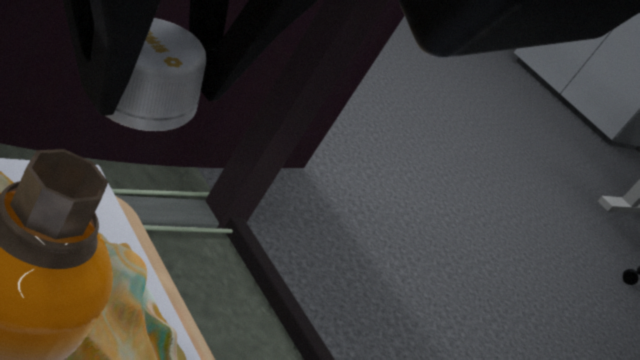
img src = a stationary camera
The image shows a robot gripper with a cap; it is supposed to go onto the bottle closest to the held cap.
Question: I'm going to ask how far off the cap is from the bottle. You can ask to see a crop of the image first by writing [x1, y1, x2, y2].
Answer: [0, 0, 310, 310]
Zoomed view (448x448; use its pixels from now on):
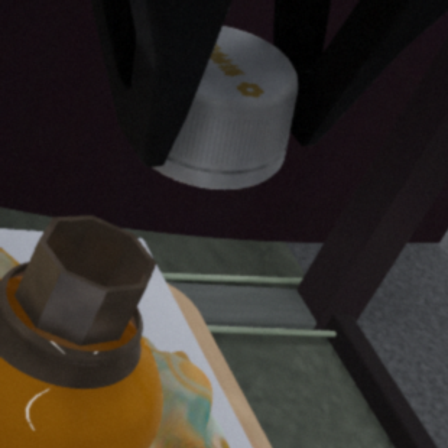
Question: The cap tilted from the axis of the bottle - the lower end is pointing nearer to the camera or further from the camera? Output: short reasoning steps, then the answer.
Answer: If it were straight, the cap would be seen about 62° from end-on
It's seen about 55° from end-on
Its top leans 62 - 55 = 7° nearer to the camera, so its lower end points further from the camera
Final answer: Further
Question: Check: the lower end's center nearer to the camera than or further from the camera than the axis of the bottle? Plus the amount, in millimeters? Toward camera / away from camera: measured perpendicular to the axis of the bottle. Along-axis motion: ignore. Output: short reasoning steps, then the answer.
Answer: Lower end at (208, 142), bottle at (99, 252)
Gap along the axis ≈ 36.6 mm
Pushed straight on, it lands at (141, 274)
Its miss has a component of 2.8 px nearer to the camera
Scale that way ≈ 2.67 px/mm
Offset = 2.8 / 2.67 = 1.0 mm
Final answer: Nearer, 1.0 mm
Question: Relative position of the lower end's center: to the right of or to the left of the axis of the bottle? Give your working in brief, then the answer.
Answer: Lower end at (208, 142), bottle at (99, 252)
Gap along the axis ≈ 36.6 mm
Pushed straight on, it lands at (141, 274)
Its miss has a component of 47.4 px to the right
Scale that way ≈ 4.77 px/mm
Offset = 47.4 / 4.77 = 9.9 mm
Final answer: Right
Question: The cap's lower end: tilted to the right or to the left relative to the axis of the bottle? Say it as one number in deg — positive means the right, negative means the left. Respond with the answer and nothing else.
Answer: +13
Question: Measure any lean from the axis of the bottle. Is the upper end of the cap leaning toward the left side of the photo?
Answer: Yes
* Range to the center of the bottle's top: 24.8 cm
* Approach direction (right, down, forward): [-0.50, 0.74, 0.44]
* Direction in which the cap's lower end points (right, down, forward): [-0.29, 0.74, 0.61]
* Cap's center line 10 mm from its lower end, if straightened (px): (228, 102)
